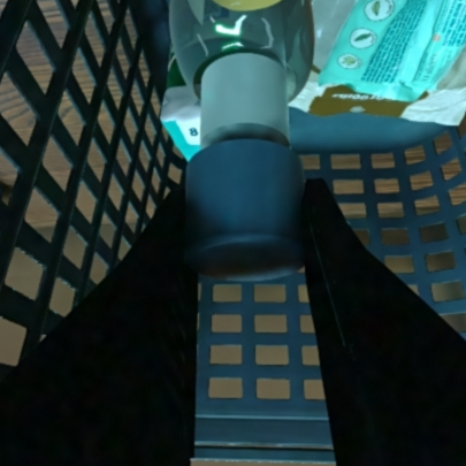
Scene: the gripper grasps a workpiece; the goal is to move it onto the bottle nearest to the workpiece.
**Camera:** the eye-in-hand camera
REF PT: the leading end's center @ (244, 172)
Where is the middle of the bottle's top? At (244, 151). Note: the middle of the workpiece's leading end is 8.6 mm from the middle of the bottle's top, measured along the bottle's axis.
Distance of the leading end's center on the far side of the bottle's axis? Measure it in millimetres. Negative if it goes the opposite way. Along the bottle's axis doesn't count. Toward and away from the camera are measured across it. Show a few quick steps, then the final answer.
Leading end at (244, 172), bottle at (244, 151)
Gap along the axis ≈ 8.6 mm
Pushed straight on, it lands at (244, 145)
Its miss has a component of 6.0 px nearer to the camera
Scale that way ≈ 1.85 px/mm
Offset = 6.0 / 1.85 = 3.2 mm
=> -3.2
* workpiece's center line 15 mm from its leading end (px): (245, 222)
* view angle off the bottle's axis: 58°
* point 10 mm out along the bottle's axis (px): (244, 182)
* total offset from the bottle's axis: 3.2 mm
